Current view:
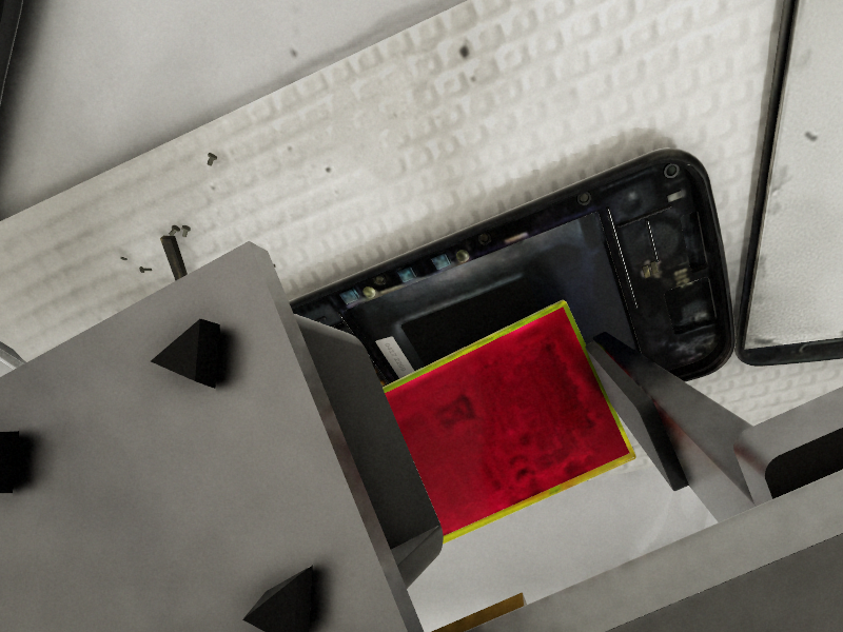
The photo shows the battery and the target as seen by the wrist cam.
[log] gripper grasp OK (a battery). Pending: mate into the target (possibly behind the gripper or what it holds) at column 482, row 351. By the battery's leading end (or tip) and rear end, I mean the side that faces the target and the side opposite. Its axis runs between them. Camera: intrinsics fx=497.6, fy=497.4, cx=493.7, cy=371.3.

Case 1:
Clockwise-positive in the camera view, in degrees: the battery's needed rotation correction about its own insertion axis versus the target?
3°

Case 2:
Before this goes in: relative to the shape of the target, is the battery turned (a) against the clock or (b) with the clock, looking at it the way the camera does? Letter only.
a

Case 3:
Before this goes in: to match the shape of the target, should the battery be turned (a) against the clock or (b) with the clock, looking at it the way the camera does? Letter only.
b

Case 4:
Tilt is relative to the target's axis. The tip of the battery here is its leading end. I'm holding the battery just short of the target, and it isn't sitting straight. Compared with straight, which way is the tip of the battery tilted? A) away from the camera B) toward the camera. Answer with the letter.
A

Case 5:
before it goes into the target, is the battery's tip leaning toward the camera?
no

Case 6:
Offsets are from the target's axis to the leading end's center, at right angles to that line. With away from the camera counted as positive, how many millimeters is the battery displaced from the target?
15 mm

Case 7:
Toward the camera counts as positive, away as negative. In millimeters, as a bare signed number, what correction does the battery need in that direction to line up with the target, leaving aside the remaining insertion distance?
15

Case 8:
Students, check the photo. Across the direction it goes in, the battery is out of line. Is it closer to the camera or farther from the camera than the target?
Farther
